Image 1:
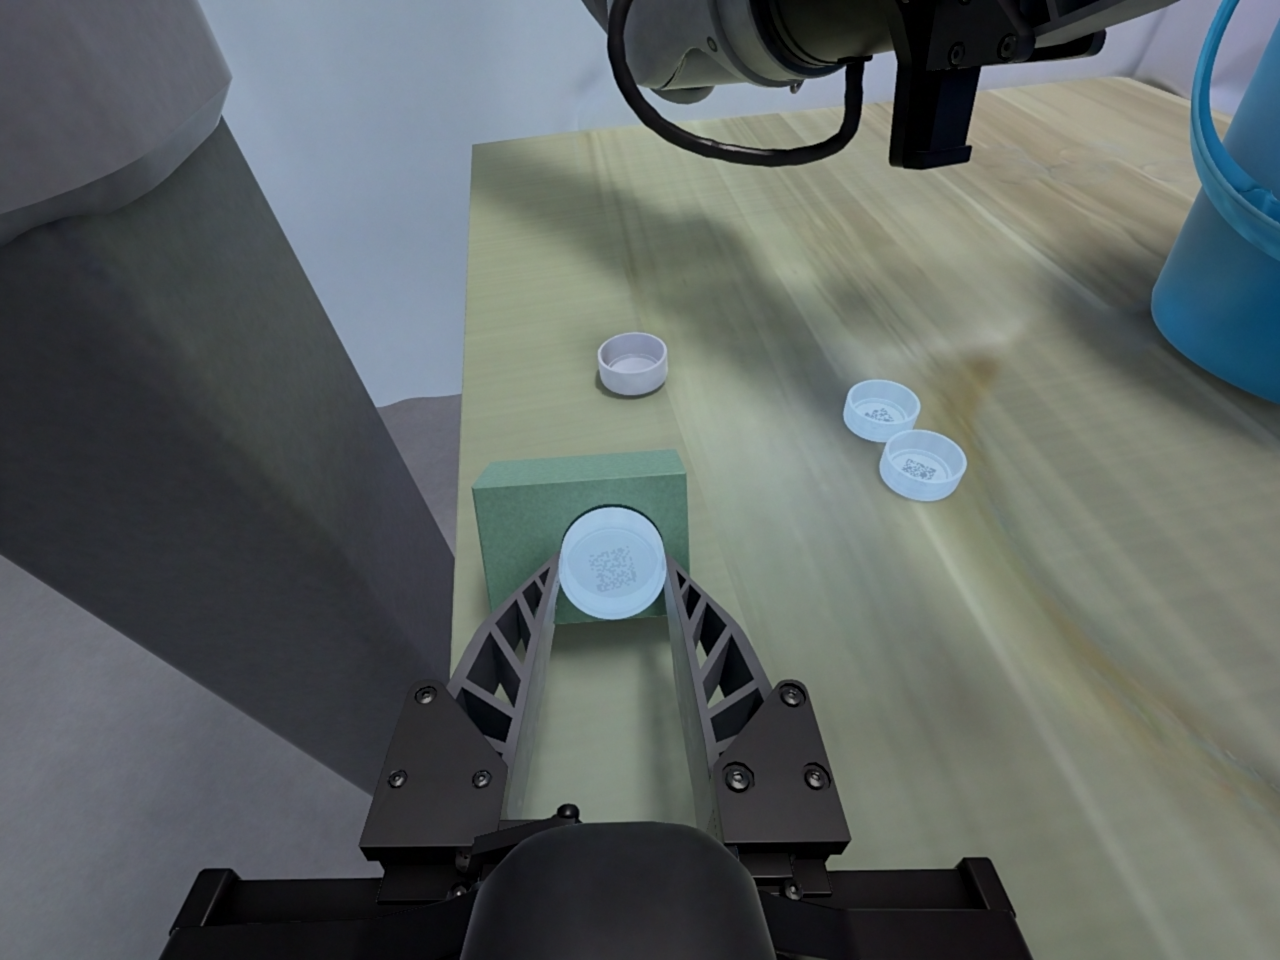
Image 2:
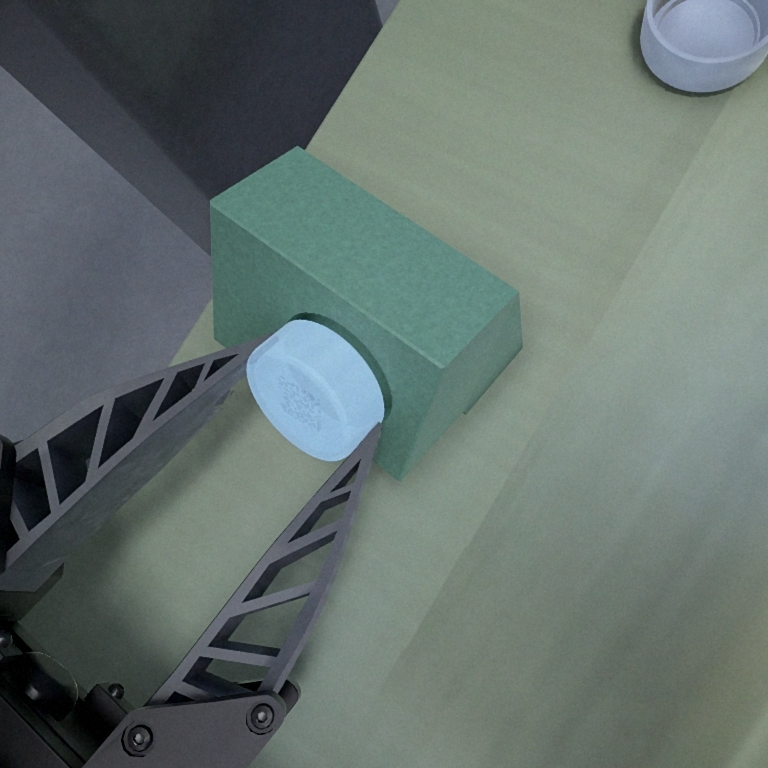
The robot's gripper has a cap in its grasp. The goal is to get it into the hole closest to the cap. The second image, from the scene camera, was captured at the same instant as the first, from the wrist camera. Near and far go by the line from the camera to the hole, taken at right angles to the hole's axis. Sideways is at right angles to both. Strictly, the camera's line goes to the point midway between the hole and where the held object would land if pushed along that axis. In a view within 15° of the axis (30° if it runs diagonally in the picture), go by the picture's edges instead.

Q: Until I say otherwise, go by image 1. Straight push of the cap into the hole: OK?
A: Yes. It's lined up and straight, so push it straight in.
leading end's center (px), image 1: (612, 555)
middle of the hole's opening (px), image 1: (612, 552)
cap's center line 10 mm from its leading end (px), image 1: (612, 569)
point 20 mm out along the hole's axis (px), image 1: (612, 580)
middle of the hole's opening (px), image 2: (336, 371)
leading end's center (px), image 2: (330, 377)
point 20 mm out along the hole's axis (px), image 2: (279, 423)
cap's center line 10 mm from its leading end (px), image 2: (302, 402)
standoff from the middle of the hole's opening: 2.2 mm
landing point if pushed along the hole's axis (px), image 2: (336, 372)
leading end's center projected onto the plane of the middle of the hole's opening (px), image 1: (612, 552)
